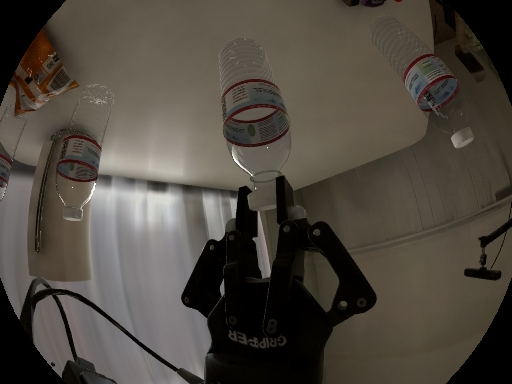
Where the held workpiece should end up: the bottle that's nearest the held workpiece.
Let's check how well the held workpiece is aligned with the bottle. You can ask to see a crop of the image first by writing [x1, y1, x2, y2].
[220, 130, 320, 230]
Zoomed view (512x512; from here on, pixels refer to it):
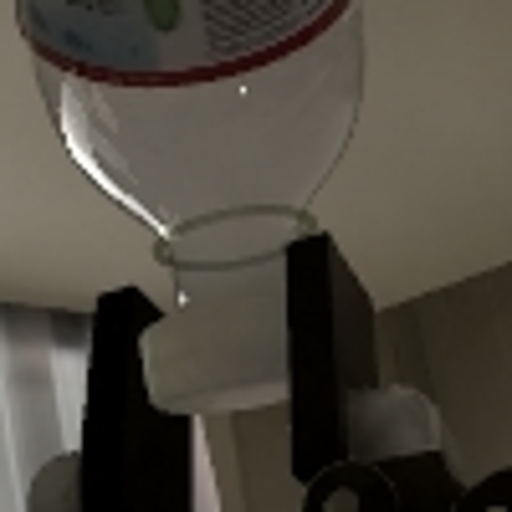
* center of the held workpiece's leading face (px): (229, 324)
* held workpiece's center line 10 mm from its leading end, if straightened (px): (239, 386)
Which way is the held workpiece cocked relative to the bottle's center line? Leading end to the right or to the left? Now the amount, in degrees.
0°
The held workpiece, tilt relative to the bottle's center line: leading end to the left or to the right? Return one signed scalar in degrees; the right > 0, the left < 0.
0
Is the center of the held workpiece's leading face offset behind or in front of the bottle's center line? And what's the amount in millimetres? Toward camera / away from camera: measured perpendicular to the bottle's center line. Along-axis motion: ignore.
Hard to tell from this view: probably between 12 mm in front and 1 mm behind. A closer look or another angle would help.
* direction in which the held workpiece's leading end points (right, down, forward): [-0.15, -0.96, 0.25]
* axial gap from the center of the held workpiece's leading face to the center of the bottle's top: 5 mm
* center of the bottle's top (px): (246, 300)
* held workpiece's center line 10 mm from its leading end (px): (239, 386)
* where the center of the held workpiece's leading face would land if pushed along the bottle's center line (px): (224, 296)
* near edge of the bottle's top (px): (243, 280)
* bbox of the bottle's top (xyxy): [178, 276, 313, 321]
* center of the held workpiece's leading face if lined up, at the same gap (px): (251, 327)
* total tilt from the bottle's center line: 1°
